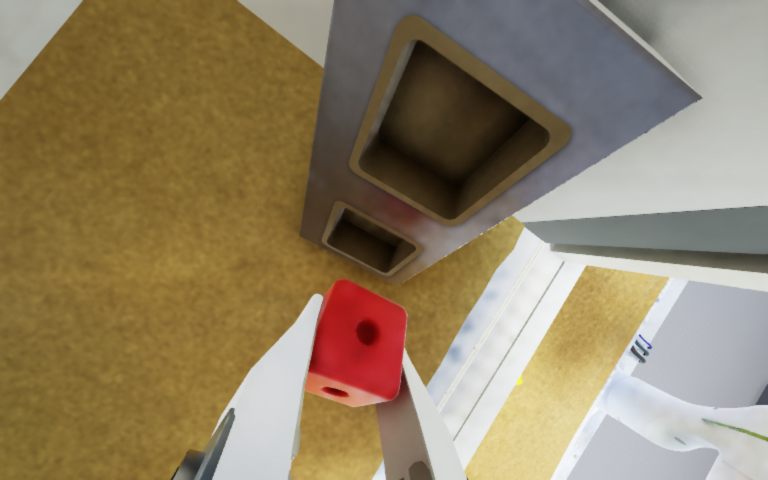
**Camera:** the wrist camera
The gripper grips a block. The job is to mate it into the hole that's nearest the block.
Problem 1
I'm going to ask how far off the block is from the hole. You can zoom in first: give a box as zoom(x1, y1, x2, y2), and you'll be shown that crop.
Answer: zoom(250, 160, 550, 460)
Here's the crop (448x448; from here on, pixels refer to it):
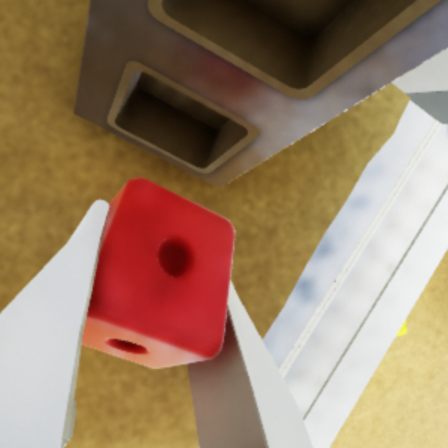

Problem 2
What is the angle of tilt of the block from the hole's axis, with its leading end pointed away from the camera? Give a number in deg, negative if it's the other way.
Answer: 13

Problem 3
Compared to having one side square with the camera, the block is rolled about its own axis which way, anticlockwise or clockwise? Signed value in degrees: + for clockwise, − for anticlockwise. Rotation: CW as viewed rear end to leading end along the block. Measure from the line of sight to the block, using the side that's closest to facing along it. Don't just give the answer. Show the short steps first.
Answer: Across its leading end, its midline runs from (114, 195) to (208, 239)
Square to the camera, that would run from (110, 204) to (215, 232)
So it's rolled about 19° clockwise
=> 19

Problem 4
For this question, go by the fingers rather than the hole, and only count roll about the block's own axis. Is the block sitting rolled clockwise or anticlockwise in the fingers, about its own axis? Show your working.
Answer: Across its leading end, its midline runs from (114, 195) to (208, 239)
Square in the fingers, that would run from (115, 194) to (206, 240)
So it's rolled about 3° anticlockwise
=> Anticlockwise

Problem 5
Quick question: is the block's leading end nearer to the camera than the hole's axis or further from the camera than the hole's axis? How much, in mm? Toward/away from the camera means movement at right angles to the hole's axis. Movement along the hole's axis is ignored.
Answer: 2.5 mm further

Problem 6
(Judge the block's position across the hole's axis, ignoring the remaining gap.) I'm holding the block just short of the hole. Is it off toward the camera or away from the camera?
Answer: It's off away from the camera.
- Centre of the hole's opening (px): (174, 127)
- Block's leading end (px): (163, 218)
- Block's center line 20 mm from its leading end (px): (143, 286)
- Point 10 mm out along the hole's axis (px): (163, 151)
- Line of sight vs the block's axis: 62°
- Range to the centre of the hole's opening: 11.7 cm
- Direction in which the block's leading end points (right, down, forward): [0.17, -0.68, 0.71]
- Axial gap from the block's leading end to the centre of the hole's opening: 29.5 mm
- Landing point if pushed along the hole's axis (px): (195, 140)
